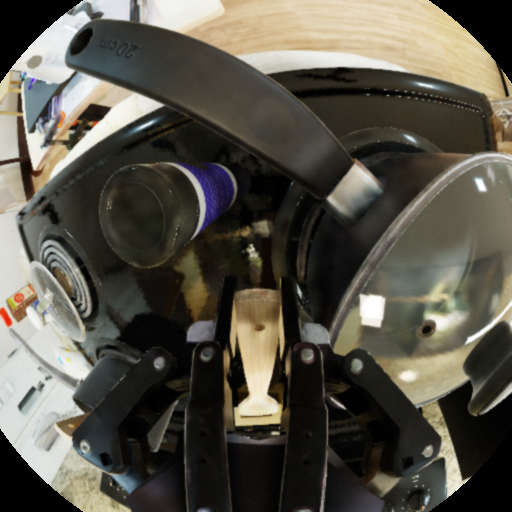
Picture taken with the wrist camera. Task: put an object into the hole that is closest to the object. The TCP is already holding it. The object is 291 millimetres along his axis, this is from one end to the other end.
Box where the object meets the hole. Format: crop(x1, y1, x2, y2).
crop(200, 350, 310, 460)
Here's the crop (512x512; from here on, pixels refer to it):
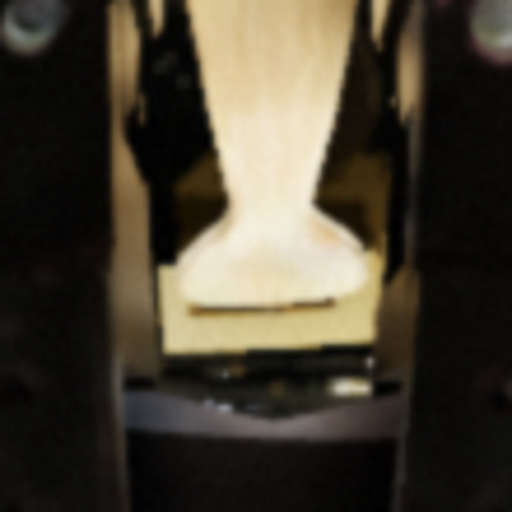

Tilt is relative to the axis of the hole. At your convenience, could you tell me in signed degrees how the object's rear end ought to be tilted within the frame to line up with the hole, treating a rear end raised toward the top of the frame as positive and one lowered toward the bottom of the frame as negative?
-15°

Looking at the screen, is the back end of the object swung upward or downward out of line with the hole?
upward

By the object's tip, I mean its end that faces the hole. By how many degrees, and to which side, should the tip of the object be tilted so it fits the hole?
12° to the right

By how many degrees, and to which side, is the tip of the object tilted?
12° to the left

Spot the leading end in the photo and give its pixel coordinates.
(272, 299)

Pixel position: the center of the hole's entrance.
(259, 299)

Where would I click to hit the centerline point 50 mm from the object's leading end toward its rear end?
(271, 269)

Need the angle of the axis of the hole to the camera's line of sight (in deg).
14 deg

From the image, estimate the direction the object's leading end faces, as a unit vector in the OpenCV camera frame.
[0.01, 0.81, 0.59]

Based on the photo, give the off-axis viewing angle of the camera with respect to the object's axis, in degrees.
11 deg

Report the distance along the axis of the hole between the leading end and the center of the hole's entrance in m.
Unclear when looking along the axis: roughly 0.0000 to 0.0180 m. A look from the side would settle it.

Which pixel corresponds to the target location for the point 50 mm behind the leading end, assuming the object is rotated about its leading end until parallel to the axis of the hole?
(235, 309)

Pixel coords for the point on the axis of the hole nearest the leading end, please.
(257, 300)

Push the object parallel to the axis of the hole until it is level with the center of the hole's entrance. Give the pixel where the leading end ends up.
(274, 298)
